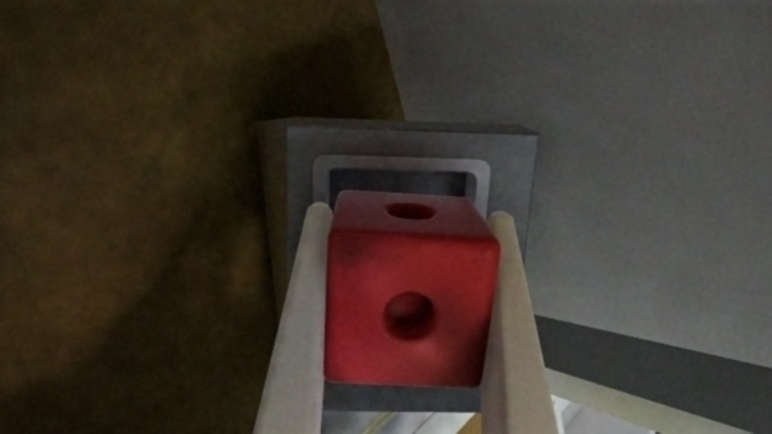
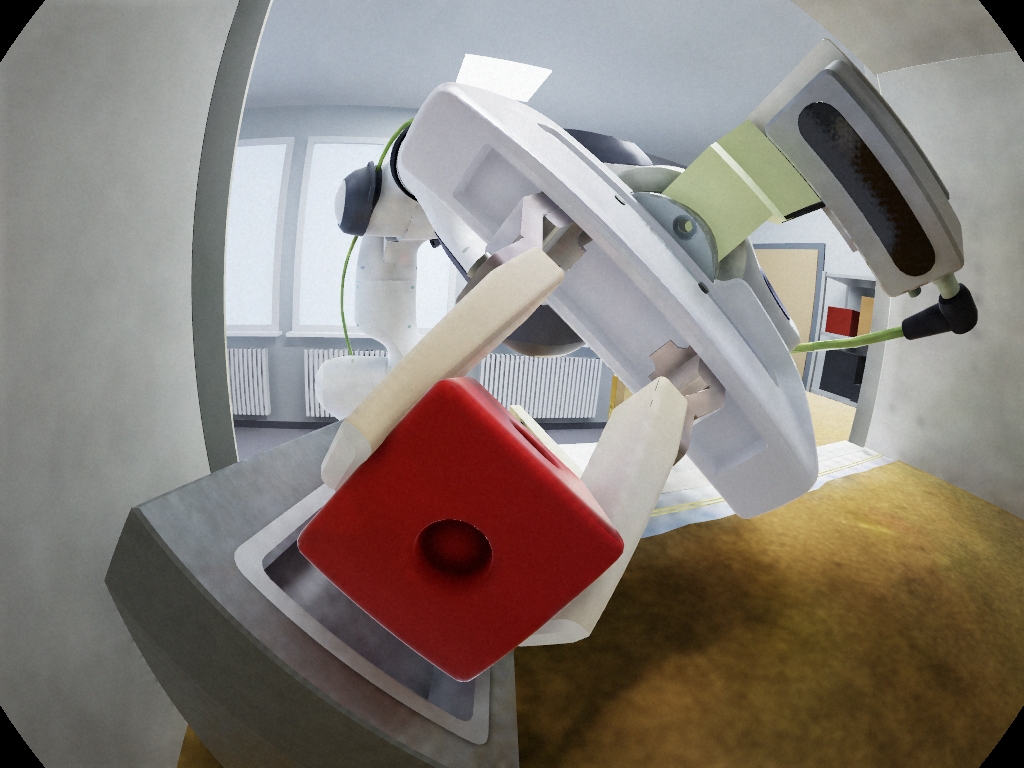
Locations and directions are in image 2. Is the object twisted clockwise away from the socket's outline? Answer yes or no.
Yes

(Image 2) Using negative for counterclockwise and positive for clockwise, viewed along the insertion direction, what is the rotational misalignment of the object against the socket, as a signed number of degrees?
+2°

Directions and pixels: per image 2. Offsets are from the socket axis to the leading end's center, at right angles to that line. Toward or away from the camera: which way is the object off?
Away from the camera
